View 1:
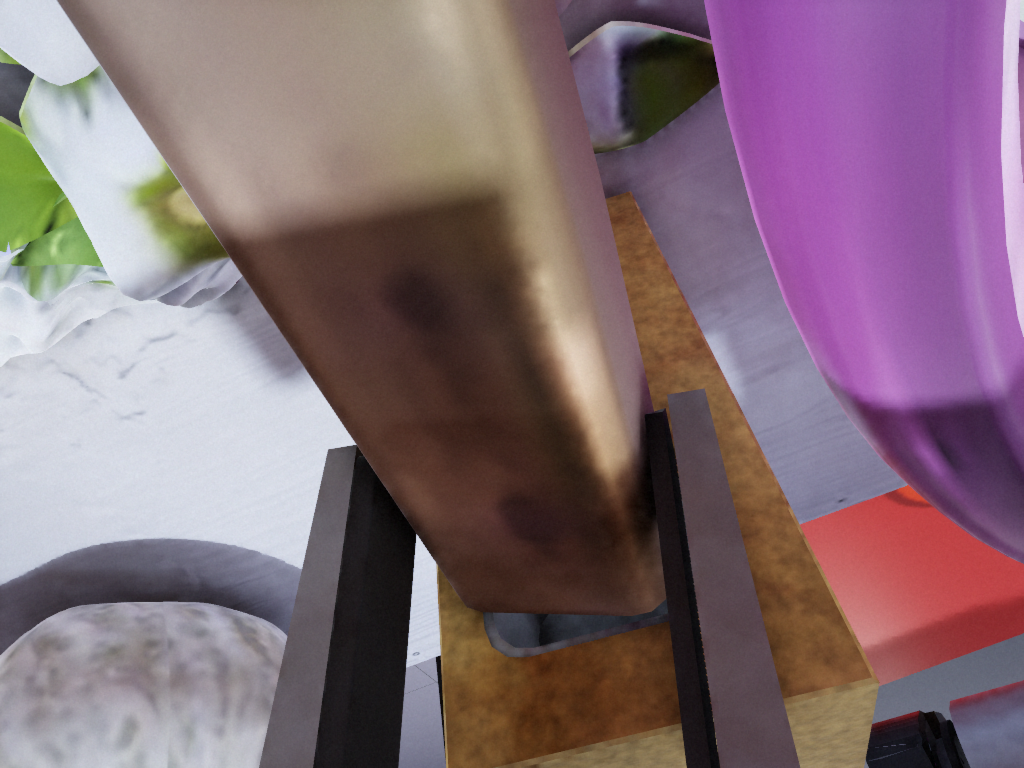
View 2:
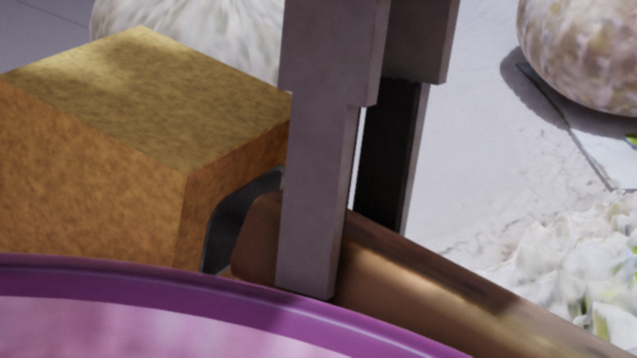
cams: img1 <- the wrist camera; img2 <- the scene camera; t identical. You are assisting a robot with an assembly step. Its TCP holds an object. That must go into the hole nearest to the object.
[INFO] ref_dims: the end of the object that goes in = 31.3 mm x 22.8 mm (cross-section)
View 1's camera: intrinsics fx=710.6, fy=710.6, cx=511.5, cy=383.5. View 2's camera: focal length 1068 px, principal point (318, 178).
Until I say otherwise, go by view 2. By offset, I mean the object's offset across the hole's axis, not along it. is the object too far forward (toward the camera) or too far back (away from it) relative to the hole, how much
too far back, 1.8 mm

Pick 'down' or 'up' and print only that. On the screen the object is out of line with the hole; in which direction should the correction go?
down

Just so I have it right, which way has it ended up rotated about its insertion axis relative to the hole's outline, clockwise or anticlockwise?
Clockwise

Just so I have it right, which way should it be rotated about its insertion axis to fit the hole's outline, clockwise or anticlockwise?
Anticlockwise

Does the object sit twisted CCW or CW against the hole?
It sits twisted 17° CW.
